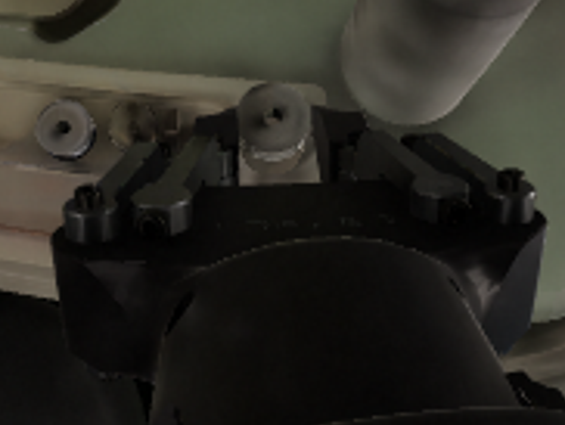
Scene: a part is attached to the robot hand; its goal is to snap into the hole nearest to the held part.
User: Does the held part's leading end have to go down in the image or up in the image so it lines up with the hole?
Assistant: up

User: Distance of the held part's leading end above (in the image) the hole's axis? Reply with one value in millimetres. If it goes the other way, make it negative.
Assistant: -6

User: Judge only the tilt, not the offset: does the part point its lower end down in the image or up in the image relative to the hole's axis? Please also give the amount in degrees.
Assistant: Unclear from this view: somewhere between 17 degrees up and 14 degrees down. I'd look again from closer, or from another side.

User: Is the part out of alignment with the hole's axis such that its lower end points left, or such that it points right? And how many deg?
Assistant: Hard to tell from this view: somewhere between 7 degrees left and 22 degrees right. A closer look or another angle would help.

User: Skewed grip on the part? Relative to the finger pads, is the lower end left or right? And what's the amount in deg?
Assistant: 0 degrees

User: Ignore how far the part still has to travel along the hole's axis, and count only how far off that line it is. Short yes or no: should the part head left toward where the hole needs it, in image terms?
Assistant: No

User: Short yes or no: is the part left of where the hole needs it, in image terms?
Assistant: Yes
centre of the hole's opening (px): [271, 143]
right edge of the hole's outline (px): [304, 143]
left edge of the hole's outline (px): [238, 143]
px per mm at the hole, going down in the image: 2.3
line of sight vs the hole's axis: 15 degrees
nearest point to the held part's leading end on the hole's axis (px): [278, 110]
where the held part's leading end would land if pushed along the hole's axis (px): [265, 157]
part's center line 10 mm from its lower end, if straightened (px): [273, 118]
